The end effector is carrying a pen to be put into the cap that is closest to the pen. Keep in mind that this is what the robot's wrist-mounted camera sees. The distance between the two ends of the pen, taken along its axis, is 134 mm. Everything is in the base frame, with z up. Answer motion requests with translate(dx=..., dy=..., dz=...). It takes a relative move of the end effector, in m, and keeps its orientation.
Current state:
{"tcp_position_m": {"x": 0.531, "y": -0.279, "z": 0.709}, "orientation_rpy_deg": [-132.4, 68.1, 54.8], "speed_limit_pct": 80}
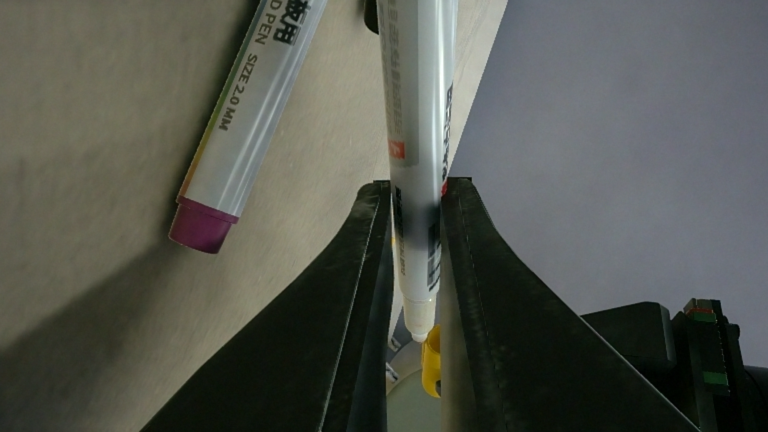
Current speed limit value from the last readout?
80%
